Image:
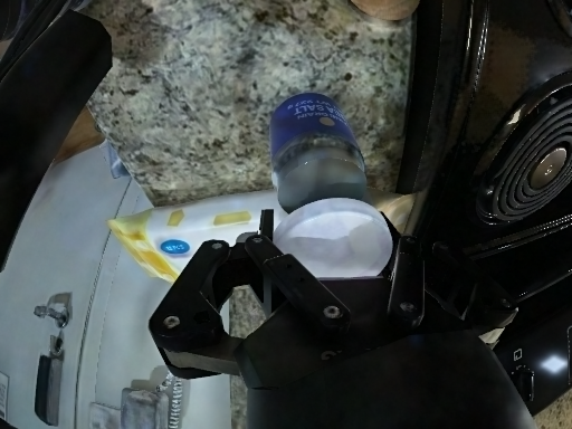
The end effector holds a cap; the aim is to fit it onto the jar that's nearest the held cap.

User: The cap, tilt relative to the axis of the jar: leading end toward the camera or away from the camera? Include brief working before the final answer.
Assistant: If it were straight, the cap would be seen about 59° from end-on
It's seen about 47° from end-on
Its tail end leans 59 - 47 = 12° toward the camera, so its leading end points away from the camera
=> Away

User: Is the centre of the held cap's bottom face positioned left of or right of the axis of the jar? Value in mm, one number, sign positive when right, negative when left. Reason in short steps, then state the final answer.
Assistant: Leading end at x=330, y=246, jar at x=323, y=193
Gap along the axis ≈ 39.4 mm
Pushed straight on, it lands at x=319, y=194
Its miss has a component of 4.3 px left
Scale that way ≈ 1.55 px/mm
Offset = 4.3 / 1.55 = 2.8 mm
=> -2.8
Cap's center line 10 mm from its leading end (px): x=332, y=259
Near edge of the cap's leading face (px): x=319, y=198
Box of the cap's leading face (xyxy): [270, 197, 388, 281]
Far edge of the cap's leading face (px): x=337, y=280
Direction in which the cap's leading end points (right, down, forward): [-0.02, -0.63, 0.77]
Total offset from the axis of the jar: 2.8 mm
